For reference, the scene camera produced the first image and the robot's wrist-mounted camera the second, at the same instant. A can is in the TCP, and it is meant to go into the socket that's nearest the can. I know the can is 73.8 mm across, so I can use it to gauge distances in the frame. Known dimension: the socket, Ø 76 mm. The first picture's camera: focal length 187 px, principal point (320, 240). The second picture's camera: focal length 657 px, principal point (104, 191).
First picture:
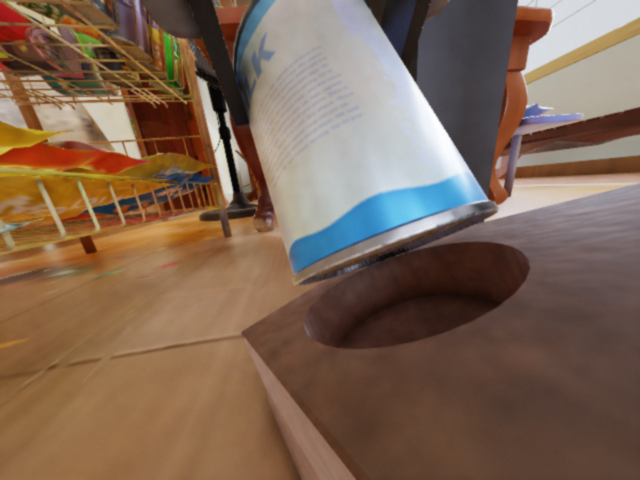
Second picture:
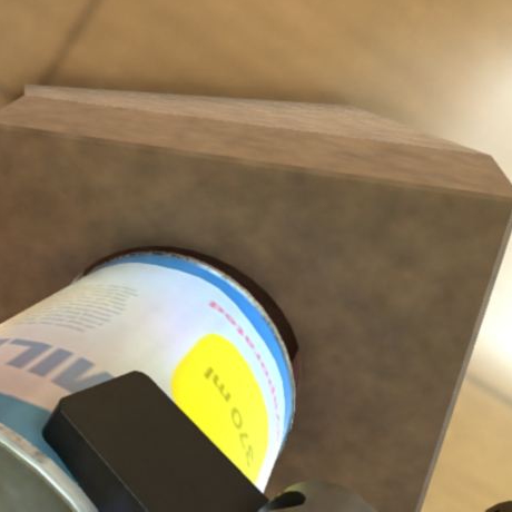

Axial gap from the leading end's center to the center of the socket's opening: 1.0 cm
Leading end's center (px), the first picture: (383, 256)
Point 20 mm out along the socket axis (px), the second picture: (156, 401)

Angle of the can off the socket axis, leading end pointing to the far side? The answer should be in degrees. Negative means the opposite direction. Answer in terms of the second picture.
10

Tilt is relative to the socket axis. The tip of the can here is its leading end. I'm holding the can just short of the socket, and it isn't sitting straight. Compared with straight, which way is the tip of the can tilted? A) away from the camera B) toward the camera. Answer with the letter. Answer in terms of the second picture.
A
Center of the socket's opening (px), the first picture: (391, 281)
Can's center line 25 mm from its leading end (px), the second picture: (130, 414)
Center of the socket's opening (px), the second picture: (170, 359)

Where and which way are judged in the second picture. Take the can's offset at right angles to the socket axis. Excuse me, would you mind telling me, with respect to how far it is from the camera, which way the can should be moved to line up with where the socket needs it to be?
Farther from the camera

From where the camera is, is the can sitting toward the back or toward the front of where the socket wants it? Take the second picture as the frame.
front
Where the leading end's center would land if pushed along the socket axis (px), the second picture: (171, 355)
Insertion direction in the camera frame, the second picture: [0.29, -0.36, 0.89]
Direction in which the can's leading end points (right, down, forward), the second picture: [0.42, -0.14, 0.90]
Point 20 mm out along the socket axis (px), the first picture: (371, 235)
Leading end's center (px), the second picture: (164, 376)
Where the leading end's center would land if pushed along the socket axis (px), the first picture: (393, 279)
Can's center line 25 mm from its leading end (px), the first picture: (360, 202)

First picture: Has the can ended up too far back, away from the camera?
Yes

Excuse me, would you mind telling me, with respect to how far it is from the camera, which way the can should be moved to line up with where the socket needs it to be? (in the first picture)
Nearer the camera

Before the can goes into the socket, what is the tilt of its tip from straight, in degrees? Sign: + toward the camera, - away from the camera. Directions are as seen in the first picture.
+15°

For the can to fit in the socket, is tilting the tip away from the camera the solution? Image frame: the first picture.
Yes
